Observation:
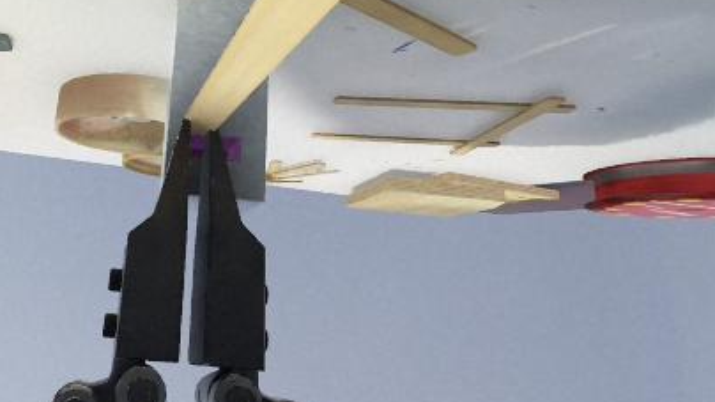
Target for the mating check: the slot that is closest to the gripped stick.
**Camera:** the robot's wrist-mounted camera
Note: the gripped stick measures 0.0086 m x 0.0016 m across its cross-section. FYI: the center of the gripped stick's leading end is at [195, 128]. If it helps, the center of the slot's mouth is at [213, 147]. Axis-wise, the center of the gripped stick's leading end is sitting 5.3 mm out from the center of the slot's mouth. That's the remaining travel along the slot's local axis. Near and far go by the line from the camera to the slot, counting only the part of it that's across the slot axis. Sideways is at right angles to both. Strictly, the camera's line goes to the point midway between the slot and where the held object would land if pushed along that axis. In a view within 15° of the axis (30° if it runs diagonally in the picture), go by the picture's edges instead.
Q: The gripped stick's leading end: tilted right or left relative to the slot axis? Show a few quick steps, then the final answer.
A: Leading end at [195, 128]
50 mm back along its center line: [239, 71]
If it were straight, that would be at [221, 60]
The difference has a component of 20.6 px right
At about 5.38 px/mm, that's 20.6 / 5.38 = 3.8 mm
Its rear end leans asin(3.8 / 50) = 4° that way, so its leading end points left
Final answer: left

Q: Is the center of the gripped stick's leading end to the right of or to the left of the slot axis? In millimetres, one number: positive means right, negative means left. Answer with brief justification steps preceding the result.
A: Leading end at [195, 128], slot at [213, 147]
Gap along the axis ≈ 5.3 mm
Pushed straight in, it lands at [193, 133]
Its miss has a component of 24.4 px left
Scale that way ≈ 3.49 px/mm
Offset = 24.4 / 3.49 = 7.0 mm
Final answer: -7.0

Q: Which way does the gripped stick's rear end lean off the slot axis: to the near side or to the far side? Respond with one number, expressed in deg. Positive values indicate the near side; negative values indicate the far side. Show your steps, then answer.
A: Leading end at [195, 128]
50 mm back along its center line: [239, 71]
If it were straight, that would be at [221, 60]
The difference has a component of 2.1 px to the near side
At about 4.98 px/mm, that's 2.1 / 4.98 = 0.4 mm
Its rear end leans asin(0.4 / 50) = 0° that way
Final answer: 0

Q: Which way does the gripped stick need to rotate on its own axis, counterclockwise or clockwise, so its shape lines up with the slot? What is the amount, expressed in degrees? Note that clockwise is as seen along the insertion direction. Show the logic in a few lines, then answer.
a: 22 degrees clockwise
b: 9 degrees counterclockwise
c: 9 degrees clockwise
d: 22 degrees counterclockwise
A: Across its leading end, its midline runs from [182, 122] to [207, 135]
Matched to the slot, that would run from [180, 127] to [209, 130]
So it's rolled about 22° clockwise
Final answer: d

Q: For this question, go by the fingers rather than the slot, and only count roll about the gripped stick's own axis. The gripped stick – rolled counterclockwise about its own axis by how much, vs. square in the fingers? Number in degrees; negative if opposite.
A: -21

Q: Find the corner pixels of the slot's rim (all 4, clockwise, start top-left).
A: [191, 134], [237, 138], [236, 159], [190, 155]

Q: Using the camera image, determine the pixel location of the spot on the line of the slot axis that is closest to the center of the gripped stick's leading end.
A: [216, 142]
